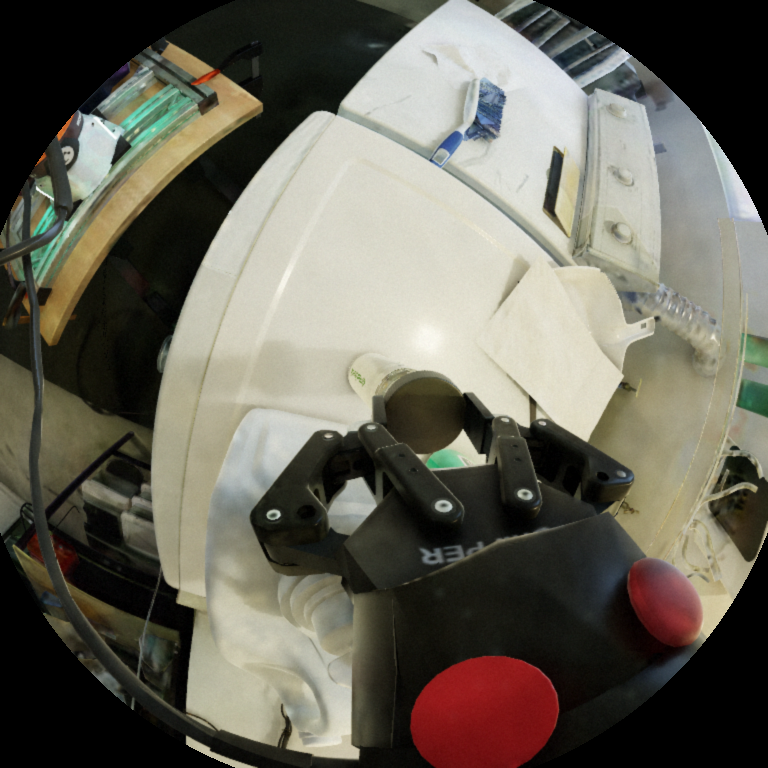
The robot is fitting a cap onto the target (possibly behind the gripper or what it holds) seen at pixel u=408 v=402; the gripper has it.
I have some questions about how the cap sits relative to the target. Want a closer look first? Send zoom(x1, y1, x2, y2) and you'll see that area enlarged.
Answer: zoom(330, 310, 490, 470)
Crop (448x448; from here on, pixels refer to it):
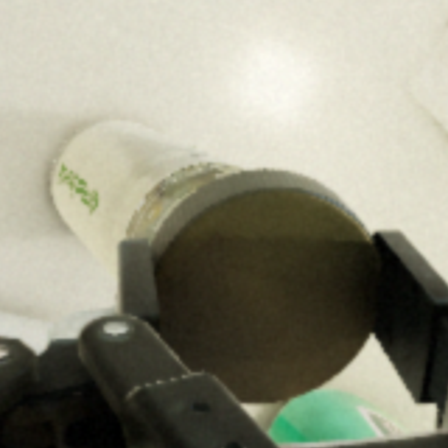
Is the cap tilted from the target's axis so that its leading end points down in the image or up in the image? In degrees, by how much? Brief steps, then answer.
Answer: Leading end at (257, 278)
10 mm back along its center line: (267, 298)
If it were straight, that would be at (277, 292)
The difference has a component of 4.7 px down in the image
At about 4.47 px/mm, that's 4.7 / 4.47 = 1.1 mm
Its back end leans asin(1.1 / 10) = 6° that way, so its leading end points up in the image
So: up, 6°
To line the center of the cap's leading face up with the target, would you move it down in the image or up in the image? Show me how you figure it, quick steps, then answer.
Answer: Leading end at (257, 278), target at (219, 258)
Gap along the axis ≈ 25.8 mm
Pushed straight on, it lands at (213, 247)
Its miss has a component of 11.1 px up in the image
Scale that way ≈ 3.81 px/mm
Offset = 11.1 / 3.81 = 2.9 mm
So: down
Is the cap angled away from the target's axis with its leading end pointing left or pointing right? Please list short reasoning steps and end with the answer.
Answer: Leading end at (257, 278)
10 mm back along its center line: (267, 298)
If it were straight, that would be at (277, 292)
The difference has a component of 9.9 px left
At about 4.28 px/mm, that's 9.9 / 4.28 = 2.3 mm
Its back end leans asin(2.3 / 10) = 13° that way, so its leading end points right
So: right
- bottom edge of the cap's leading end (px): (250, 377)
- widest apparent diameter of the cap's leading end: 230 px
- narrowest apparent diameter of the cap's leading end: 203 px
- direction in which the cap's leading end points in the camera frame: [-0.08, -0.33, 0.94]
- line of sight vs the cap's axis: 27°
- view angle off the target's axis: 28°
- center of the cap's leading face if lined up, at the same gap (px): (263, 290)
